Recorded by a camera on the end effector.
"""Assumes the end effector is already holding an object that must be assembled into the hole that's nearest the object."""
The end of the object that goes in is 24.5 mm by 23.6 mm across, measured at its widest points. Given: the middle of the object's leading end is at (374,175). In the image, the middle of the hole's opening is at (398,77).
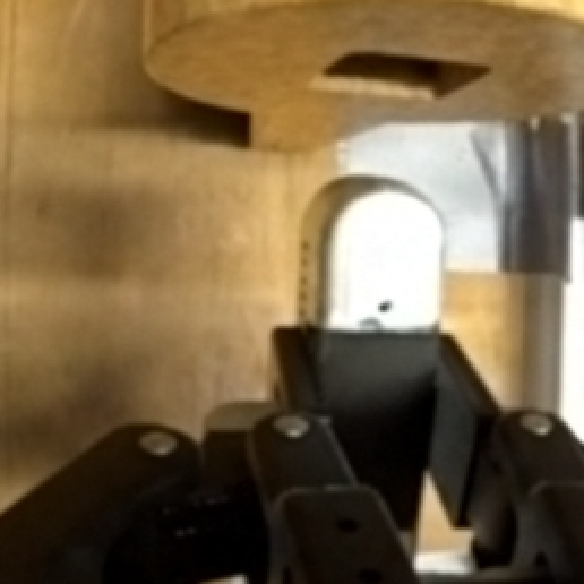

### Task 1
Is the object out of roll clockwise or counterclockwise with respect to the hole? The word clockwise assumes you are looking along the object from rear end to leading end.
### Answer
counterclockwise

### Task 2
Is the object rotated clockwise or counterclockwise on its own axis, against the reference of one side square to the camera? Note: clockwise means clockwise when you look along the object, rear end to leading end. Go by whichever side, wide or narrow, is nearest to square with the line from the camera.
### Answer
clockwise

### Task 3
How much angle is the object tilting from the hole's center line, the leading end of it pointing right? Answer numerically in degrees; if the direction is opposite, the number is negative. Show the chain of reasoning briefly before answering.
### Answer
Leading end at (374,175)
50 mm back along its center line: (357,440)
If it were straight, that would be at (367,451)
The difference has a component of 10.9 px left
At about 5.34 px/mm, that's 10.9 / 5.34 = 2.0 mm
Its rear end leans asin(2.0 / 50) = 2° that way, so its leading end points right
So: 2

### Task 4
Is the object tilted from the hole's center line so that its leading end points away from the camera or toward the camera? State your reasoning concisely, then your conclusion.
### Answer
If it were straight, the object would be seen about 82° from end-on
It's seen about 91° from end-on
Its rear end leans 91 - 82 = 9° away from the camera, so its leading end points toward the camera
So: toward

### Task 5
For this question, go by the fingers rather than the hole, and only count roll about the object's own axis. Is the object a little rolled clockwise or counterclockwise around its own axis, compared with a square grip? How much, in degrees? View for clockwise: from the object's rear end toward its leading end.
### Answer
0 degrees

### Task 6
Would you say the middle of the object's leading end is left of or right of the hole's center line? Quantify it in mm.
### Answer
left, 4.4 mm

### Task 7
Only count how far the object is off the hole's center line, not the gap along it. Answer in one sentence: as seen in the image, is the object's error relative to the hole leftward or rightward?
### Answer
Its error is leftward.
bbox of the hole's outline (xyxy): [303, 49, 502, 100]
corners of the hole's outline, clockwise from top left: (303,88), (348,49), (502,67), (437,100)
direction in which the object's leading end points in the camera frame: [0.03, -0.97, -0.23]
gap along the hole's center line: 18.3 mm
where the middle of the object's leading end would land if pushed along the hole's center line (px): (374,76)
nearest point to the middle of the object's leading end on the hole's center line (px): (398,175)
